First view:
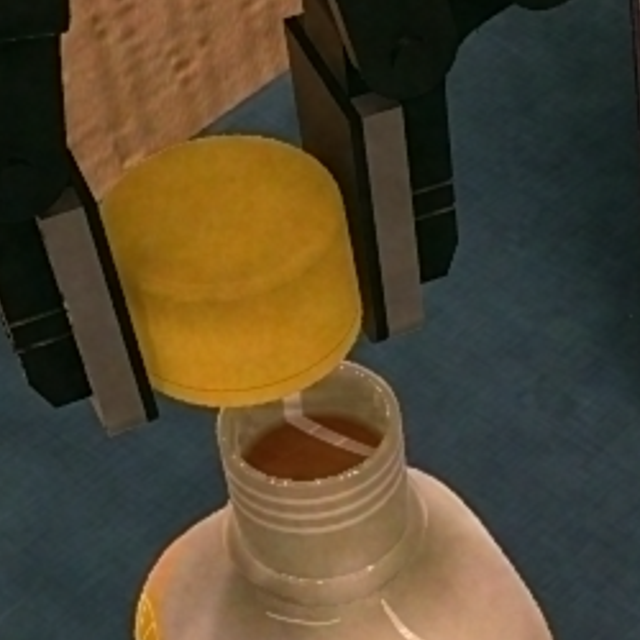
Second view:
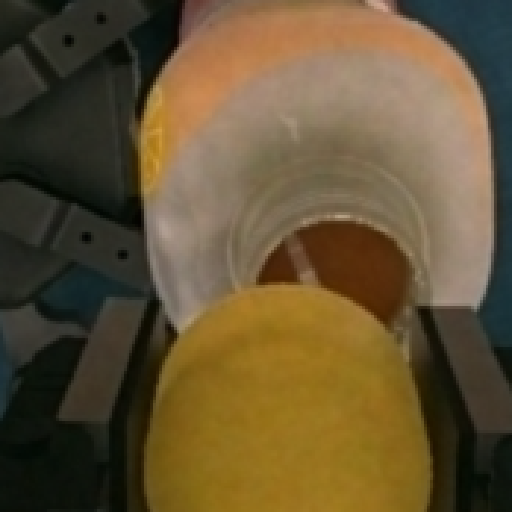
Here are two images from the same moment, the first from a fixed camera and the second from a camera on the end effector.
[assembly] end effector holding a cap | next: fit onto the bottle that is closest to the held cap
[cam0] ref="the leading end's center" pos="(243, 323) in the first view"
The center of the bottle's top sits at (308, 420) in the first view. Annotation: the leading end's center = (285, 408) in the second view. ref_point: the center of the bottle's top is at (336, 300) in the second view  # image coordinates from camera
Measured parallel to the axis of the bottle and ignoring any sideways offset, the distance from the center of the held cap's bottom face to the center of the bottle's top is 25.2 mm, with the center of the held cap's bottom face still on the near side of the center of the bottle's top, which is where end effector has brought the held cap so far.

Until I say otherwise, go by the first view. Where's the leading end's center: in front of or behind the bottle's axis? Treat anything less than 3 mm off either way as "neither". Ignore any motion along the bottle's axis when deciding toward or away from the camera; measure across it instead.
In front

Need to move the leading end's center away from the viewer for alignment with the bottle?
Yes

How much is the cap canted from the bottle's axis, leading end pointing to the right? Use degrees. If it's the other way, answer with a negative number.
2

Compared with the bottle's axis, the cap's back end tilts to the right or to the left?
Left

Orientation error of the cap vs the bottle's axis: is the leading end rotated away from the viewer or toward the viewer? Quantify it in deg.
Toward, 1 degree
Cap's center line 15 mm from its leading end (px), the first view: (222, 232)
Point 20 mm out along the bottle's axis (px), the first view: (292, 315)
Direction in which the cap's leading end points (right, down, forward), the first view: [0.03, 0.60, 0.80]
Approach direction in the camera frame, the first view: [-0.01, 0.58, 0.81]
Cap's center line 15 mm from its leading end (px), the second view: (286, 465)
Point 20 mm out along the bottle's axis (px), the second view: (348, 358)
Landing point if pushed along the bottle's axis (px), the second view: (280, 327)
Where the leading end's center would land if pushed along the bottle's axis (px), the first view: (267, 457)

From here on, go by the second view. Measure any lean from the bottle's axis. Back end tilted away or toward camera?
toward
